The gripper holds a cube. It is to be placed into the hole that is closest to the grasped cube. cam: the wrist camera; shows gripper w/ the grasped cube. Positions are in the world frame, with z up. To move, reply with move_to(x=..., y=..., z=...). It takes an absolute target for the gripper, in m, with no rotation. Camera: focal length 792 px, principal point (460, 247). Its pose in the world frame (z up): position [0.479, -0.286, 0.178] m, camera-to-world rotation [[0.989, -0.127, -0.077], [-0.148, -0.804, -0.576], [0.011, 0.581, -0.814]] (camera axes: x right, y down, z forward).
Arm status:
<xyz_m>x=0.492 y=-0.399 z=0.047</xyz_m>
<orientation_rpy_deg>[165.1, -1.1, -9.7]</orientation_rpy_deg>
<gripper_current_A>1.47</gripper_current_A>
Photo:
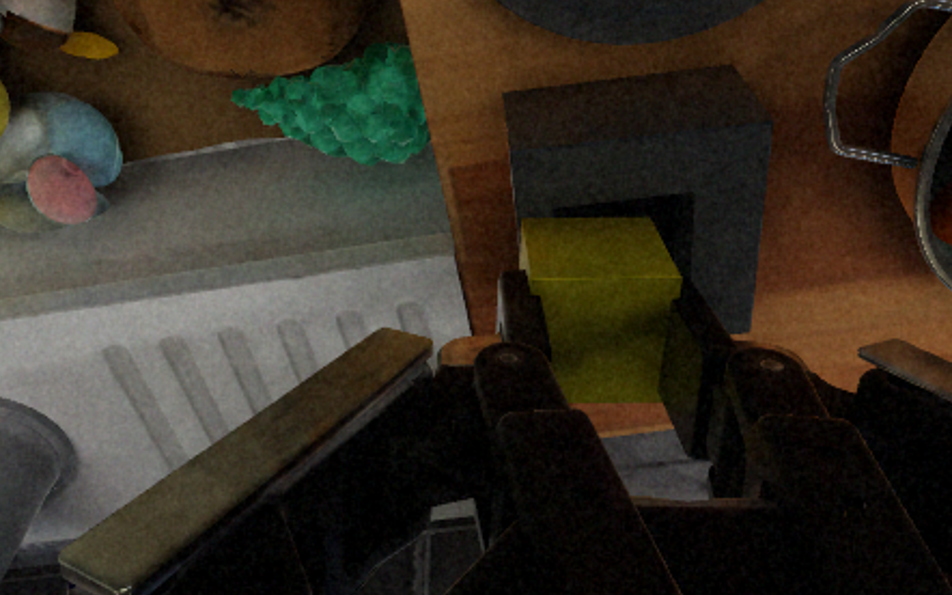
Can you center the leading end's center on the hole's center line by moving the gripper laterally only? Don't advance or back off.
move_to(x=0.502, y=-0.398, z=0.047)

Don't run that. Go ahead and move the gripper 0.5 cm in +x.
move_to(x=0.497, y=-0.399, z=0.047)

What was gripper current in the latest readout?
1.47 A
